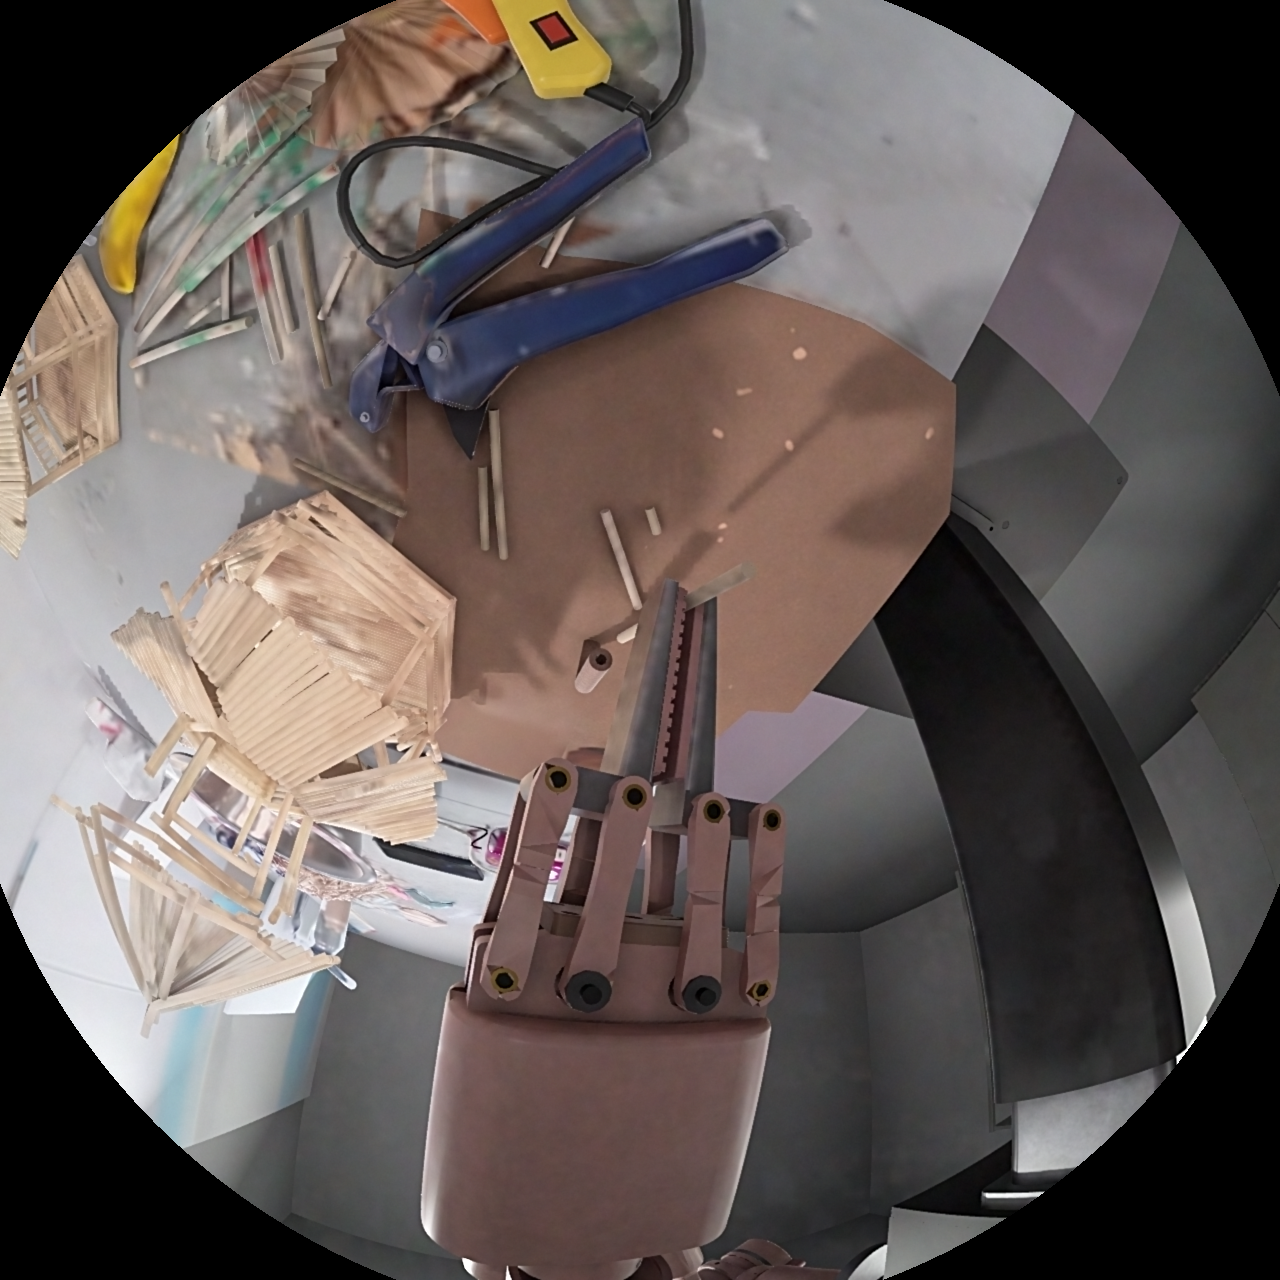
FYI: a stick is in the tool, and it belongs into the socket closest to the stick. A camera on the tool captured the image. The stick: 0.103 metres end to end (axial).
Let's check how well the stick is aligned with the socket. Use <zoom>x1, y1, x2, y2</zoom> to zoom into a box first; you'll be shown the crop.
<zoom>570, 600, 670, 700</zoom>
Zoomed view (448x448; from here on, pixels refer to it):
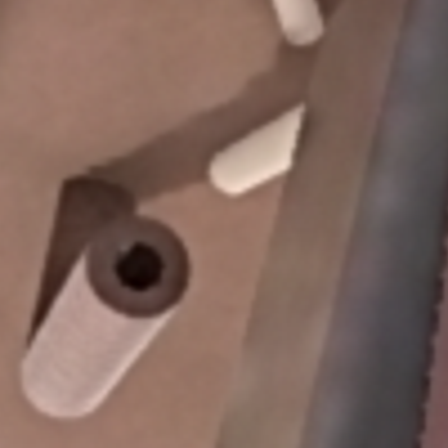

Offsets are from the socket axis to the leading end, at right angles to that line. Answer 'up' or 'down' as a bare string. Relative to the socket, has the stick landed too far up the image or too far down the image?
up

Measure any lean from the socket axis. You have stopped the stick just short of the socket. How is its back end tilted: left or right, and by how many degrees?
Right, 5°

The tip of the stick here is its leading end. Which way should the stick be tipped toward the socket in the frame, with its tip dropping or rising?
dropping

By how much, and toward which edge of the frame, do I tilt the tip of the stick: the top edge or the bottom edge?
8° toward the bottom edge

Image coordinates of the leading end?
(231, 171)

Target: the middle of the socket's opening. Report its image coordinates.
(138, 266)

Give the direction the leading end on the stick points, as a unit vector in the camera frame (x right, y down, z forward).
[-0.33, 0.16, 0.93]

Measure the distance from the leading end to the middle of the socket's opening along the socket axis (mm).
13 mm

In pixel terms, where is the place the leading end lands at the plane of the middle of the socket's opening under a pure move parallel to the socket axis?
(205, 207)

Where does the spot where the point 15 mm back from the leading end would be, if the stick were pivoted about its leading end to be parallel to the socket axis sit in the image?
(267, 122)
